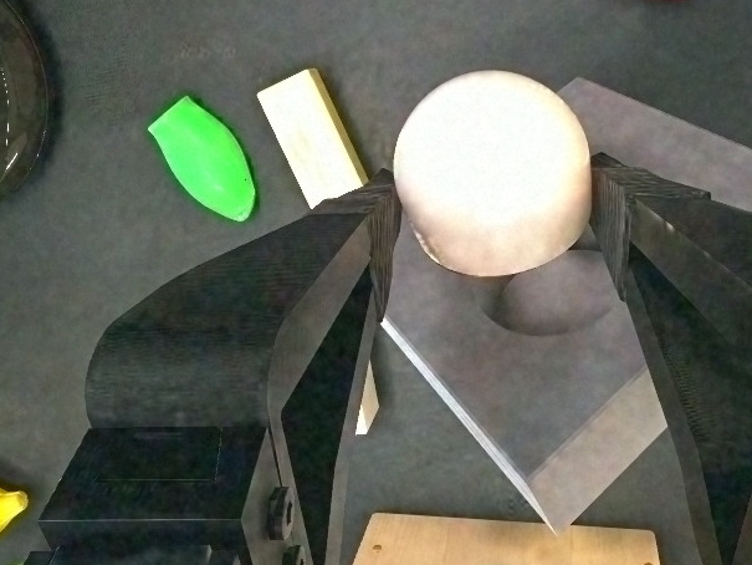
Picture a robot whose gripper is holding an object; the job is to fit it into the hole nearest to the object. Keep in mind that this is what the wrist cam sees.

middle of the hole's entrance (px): (551, 263)
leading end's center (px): (503, 215)
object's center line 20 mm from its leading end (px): (485, 137)
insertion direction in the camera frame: [0.33, 0.75, 0.58]
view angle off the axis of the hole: 41.8°
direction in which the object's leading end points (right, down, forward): [0.22, 0.81, 0.54]
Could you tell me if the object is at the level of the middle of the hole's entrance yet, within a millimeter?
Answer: no
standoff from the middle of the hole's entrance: 29.4 mm
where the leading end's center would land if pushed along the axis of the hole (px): (538, 300)
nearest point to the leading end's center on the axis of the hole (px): (518, 177)
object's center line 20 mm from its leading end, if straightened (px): (473, 144)
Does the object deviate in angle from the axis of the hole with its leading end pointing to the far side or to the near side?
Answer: near side
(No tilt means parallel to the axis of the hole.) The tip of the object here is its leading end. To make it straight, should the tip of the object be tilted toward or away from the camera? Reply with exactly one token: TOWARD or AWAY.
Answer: AWAY
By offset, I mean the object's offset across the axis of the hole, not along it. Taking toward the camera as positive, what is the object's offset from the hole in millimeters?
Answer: 9.2 mm
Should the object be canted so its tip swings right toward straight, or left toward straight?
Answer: Right
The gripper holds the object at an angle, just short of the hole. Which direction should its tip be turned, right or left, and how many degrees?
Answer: Right, 7.2 degrees
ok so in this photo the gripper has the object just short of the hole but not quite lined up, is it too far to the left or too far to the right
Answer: too far to the left
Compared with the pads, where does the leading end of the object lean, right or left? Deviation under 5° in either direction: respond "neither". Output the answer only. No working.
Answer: right
